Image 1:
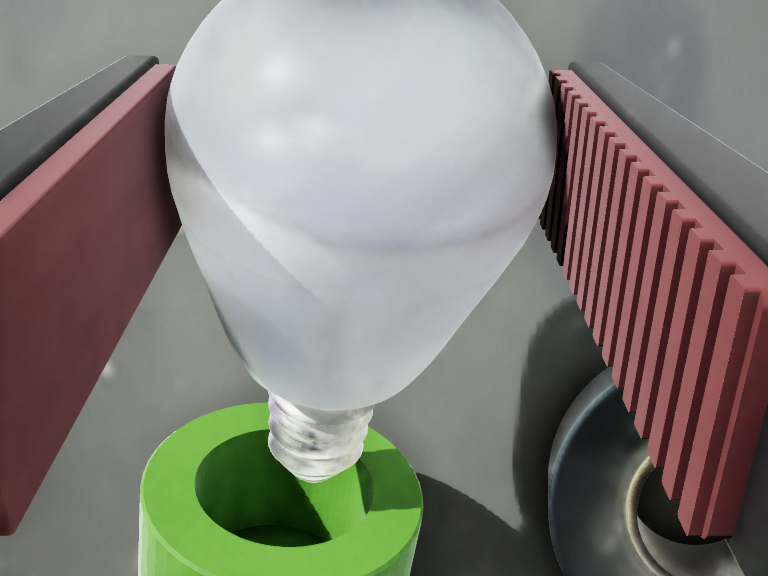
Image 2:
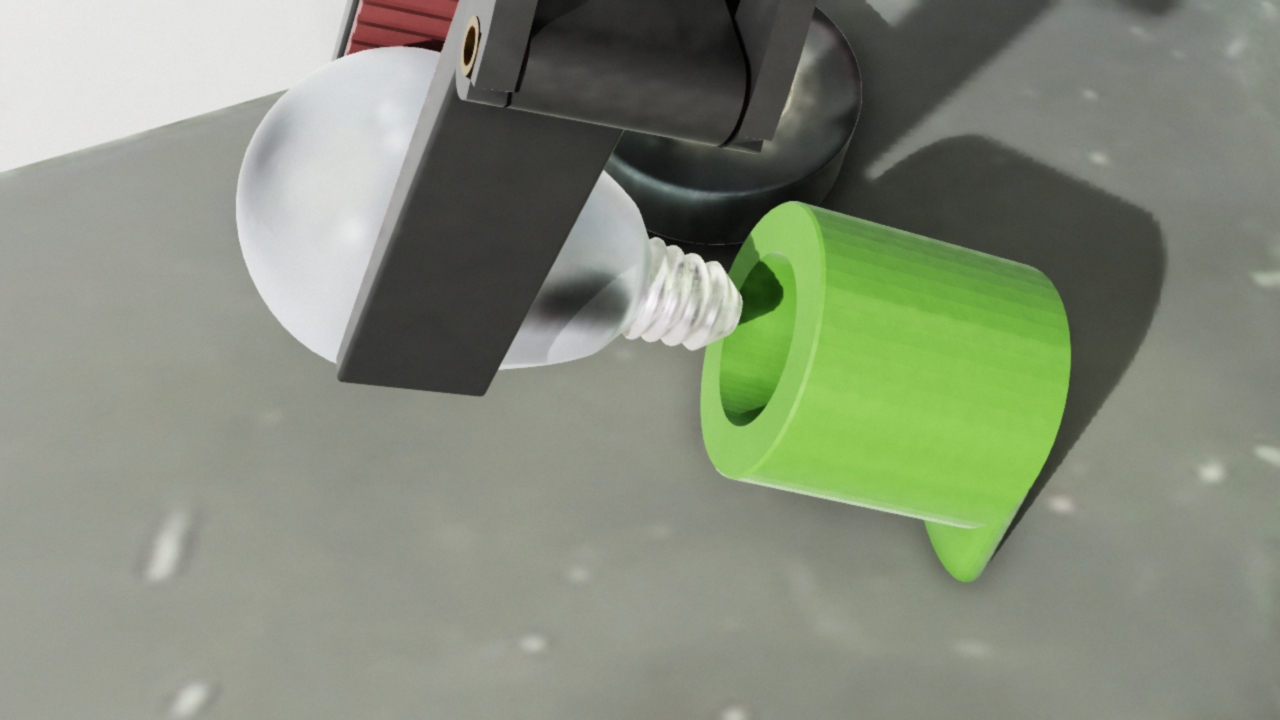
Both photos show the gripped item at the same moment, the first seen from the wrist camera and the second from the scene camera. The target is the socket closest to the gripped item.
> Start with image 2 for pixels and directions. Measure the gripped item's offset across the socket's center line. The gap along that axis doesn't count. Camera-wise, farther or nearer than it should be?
Farther
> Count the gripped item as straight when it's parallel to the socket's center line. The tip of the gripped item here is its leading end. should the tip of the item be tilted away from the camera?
no
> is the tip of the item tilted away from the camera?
yes
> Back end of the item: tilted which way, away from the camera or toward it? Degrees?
Toward the camera, 2.7°
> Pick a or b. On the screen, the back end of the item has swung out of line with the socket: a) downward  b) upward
b
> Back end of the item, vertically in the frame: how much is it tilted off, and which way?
2.7°, up
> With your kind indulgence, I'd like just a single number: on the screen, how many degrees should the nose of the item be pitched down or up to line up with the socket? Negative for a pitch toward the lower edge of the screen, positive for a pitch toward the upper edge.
+2.7°
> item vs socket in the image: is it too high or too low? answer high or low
high
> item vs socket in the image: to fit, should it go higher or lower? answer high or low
low
